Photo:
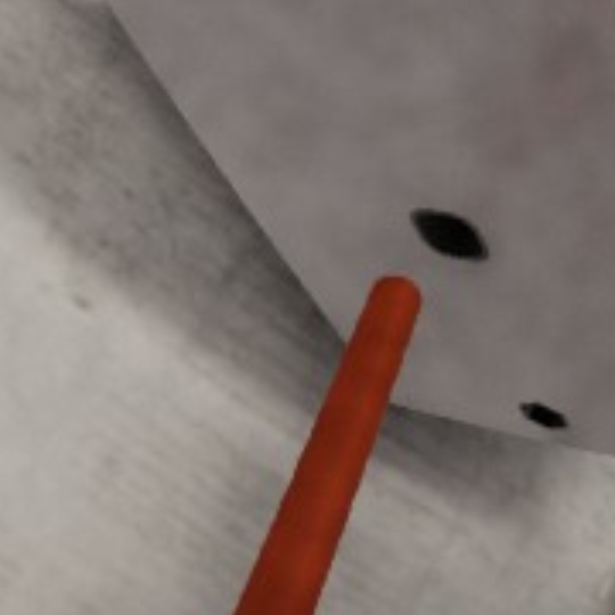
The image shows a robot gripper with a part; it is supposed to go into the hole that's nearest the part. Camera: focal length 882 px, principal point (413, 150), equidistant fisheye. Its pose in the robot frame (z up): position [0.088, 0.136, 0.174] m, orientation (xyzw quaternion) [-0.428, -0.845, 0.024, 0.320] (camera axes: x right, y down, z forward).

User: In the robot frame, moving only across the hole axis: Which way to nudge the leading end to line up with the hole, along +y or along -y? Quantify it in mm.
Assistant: +y, 2.9 mm
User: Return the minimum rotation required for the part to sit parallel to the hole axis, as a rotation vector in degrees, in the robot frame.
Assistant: [0, 6, -5]
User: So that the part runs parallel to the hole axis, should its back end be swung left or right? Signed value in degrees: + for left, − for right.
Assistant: 7
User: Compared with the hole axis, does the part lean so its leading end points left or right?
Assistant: Left
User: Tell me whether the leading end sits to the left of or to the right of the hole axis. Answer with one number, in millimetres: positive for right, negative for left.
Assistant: -2.0
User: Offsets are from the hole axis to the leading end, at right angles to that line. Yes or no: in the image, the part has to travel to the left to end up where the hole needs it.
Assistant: No
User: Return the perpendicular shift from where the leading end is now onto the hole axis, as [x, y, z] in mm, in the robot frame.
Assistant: [0.0, 2.9, -2.0]
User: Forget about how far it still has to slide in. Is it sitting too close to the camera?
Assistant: Yes
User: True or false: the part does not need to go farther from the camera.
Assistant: False
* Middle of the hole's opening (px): (449, 235)
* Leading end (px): (401, 285)
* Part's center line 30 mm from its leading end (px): (296, 557)
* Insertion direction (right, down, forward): [0.43, -0.71, 0.56]
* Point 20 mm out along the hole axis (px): (367, 386)
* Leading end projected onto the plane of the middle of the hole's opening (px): (440, 215)
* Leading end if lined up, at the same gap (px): (412, 305)
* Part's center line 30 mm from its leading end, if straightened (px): (255, 541)
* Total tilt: 8 degrees
